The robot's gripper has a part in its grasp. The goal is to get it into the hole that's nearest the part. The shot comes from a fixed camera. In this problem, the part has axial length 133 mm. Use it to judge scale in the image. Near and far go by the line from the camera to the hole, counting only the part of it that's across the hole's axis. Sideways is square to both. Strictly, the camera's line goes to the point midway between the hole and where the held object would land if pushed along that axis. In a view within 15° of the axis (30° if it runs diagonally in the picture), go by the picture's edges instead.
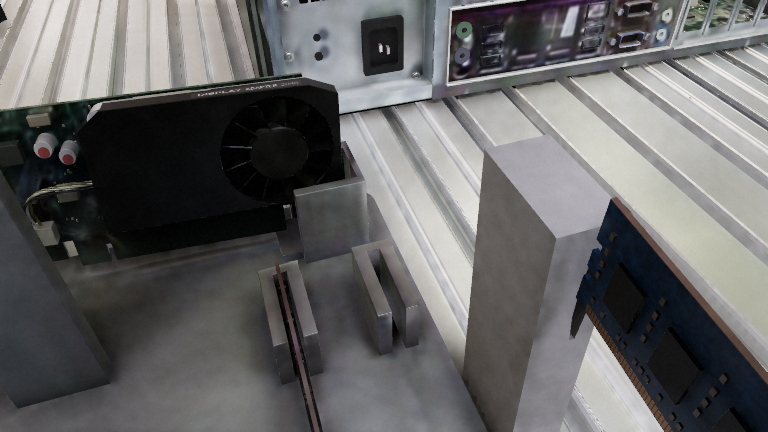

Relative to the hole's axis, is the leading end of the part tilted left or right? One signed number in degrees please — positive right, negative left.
3
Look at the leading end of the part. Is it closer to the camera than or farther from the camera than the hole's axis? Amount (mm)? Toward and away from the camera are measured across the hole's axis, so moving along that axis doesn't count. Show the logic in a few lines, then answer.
Leading end at [594, 251], hole at [583, 300]
Gap along the axis ≈ 4.1 mm
Pushed straight in, it lands at [583, 238]
Its miss has a component of 50.1 px closer to the camera
Scale that way ≈ 2.44 px/mm
Offset = 50.1 / 2.44 = 20.5 mm
Answer: 20.5 mm closer
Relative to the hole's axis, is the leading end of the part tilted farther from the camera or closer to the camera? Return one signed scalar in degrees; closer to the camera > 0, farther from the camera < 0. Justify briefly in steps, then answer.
If it were straight, the part would be seen about 58° from end-on
It's seen about 59° from end-on
Its back end leans 59 - 58 = 1° farther from the camera, so its leading end points closer to the camera
Answer: 1
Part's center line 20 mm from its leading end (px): [653, 331]
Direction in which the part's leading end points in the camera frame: [-0.28, -0.67, 0.69]
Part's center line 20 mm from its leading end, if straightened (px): [658, 326]
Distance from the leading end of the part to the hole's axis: 22.2 mm
